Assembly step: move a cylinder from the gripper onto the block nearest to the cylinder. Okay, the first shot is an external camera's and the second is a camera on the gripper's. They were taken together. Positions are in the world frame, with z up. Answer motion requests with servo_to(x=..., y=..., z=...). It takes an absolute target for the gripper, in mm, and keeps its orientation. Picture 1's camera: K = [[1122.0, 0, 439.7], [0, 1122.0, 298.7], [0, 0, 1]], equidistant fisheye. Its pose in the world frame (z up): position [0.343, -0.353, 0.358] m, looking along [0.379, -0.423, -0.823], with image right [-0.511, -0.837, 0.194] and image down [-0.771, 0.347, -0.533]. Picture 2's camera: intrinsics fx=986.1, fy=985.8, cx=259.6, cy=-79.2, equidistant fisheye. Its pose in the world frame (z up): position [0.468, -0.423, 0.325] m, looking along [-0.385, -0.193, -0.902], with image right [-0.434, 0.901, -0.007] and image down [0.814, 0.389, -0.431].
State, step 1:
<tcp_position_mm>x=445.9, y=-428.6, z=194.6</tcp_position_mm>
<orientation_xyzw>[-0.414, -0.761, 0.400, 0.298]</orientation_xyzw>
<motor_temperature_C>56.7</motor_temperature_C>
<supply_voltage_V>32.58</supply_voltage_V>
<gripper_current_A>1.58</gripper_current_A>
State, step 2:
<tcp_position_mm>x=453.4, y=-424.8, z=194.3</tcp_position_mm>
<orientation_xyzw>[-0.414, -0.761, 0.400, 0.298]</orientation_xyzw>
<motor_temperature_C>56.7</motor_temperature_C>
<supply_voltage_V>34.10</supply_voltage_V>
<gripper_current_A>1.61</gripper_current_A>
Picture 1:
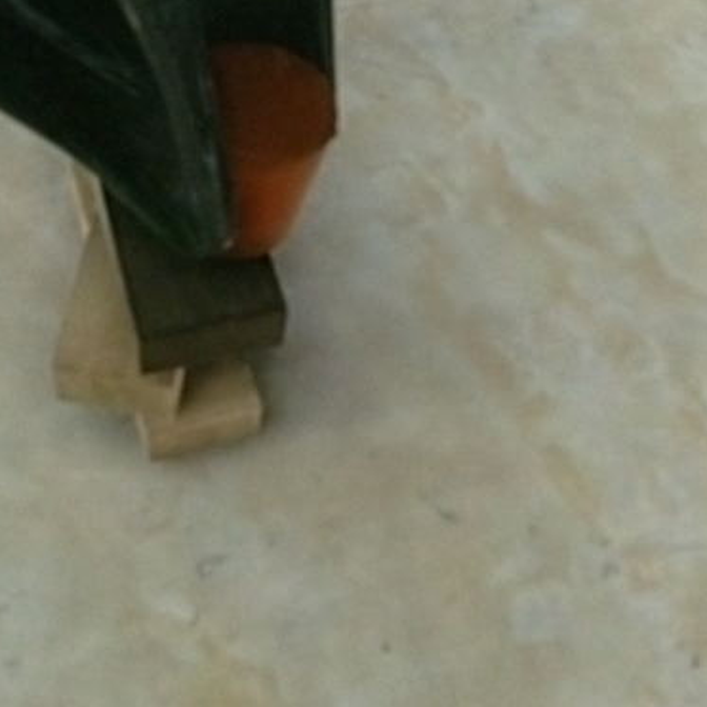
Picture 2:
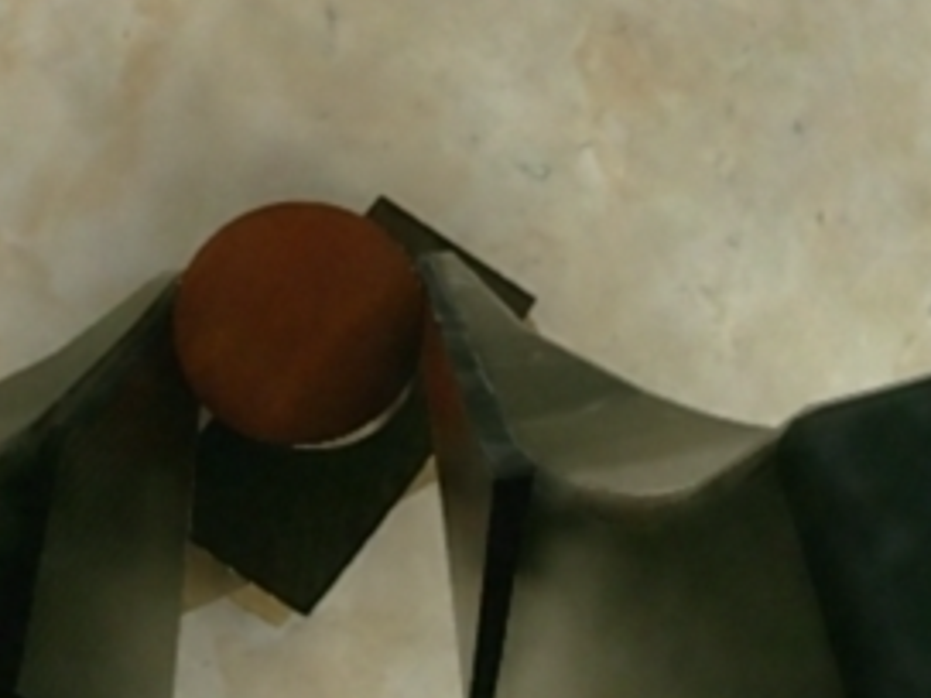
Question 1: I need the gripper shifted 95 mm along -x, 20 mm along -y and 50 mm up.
servo_to(x=358.4, y=-444.8, z=244.3)
